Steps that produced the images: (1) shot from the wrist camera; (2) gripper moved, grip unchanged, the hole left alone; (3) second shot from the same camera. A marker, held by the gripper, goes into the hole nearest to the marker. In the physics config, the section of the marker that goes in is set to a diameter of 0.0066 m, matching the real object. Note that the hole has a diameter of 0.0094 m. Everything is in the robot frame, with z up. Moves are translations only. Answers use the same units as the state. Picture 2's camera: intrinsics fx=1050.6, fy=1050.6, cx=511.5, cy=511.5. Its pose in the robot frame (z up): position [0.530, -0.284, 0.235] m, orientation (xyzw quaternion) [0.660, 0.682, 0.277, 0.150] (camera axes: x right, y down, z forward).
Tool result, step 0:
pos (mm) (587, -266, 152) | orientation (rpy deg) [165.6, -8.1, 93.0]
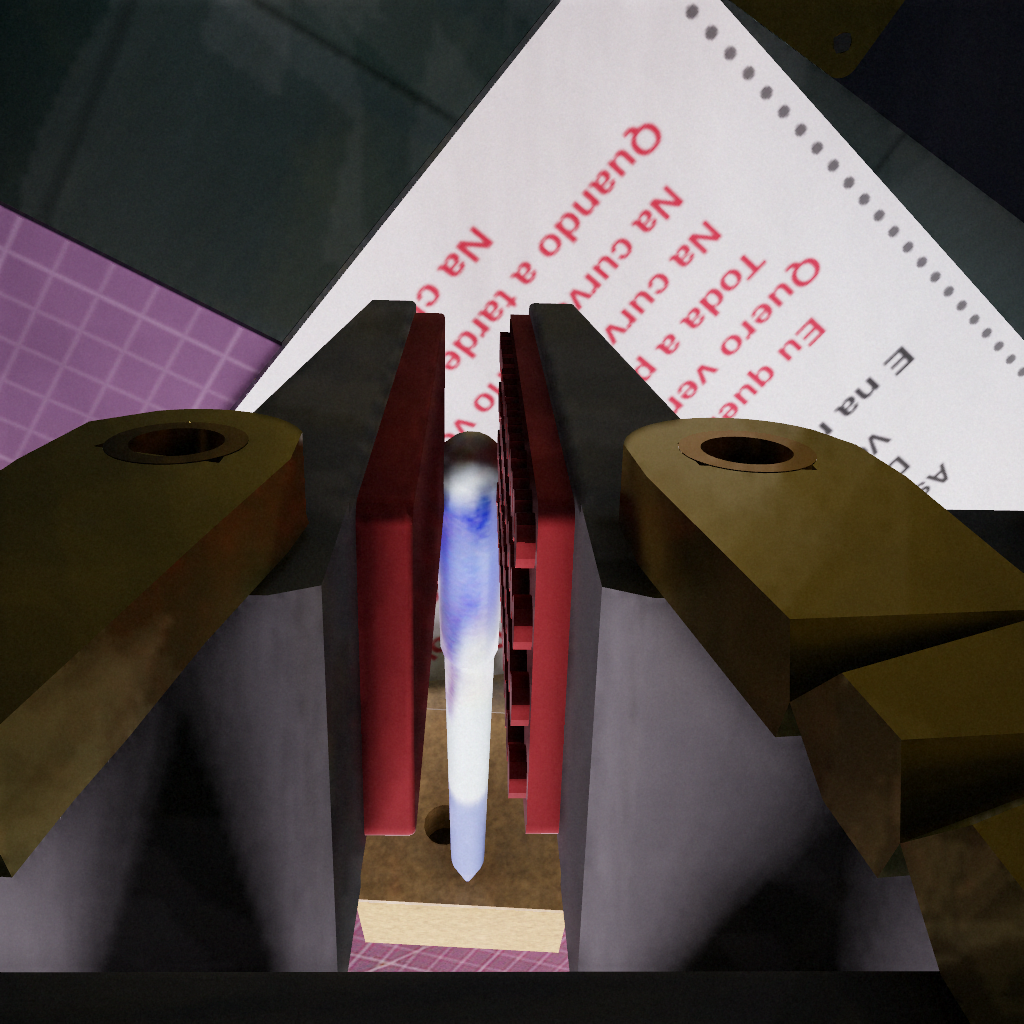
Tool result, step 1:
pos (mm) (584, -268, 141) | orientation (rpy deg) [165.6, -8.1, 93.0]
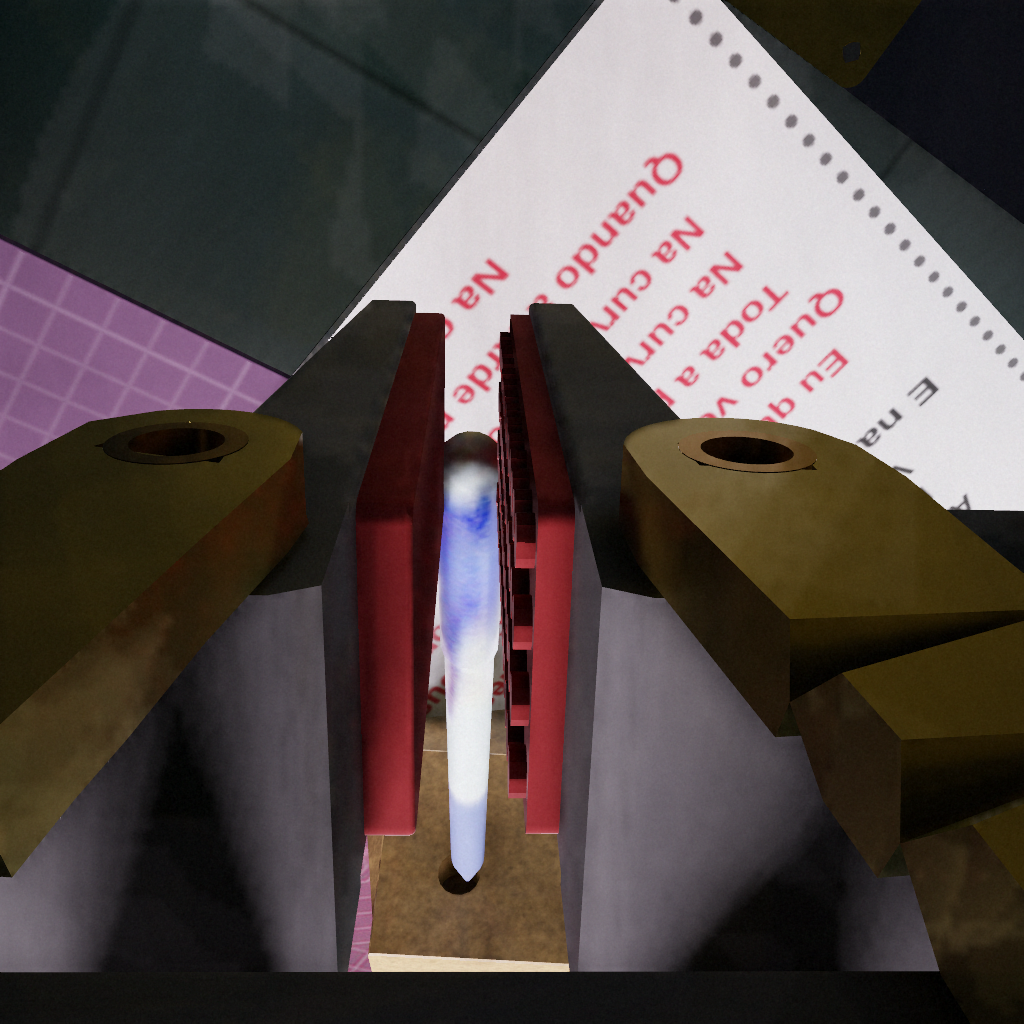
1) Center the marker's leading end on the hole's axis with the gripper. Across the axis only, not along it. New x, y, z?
(584, -270, 139)
